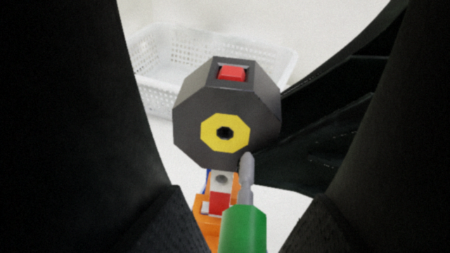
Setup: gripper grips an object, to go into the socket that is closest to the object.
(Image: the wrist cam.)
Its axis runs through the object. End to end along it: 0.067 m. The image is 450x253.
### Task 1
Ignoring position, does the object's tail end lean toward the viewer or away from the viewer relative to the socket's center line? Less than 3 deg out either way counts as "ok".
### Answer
ok

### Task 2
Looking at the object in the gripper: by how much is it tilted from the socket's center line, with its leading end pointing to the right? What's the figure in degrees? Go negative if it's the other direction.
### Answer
0
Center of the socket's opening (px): (225, 133)
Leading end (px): (247, 153)
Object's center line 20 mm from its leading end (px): (245, 189)
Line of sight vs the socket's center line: 39 deg
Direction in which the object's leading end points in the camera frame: [0.09, -0.61, 0.79]
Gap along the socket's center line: 11 mm
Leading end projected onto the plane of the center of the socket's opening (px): (248, 137)
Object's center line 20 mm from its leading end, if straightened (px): (245, 189)
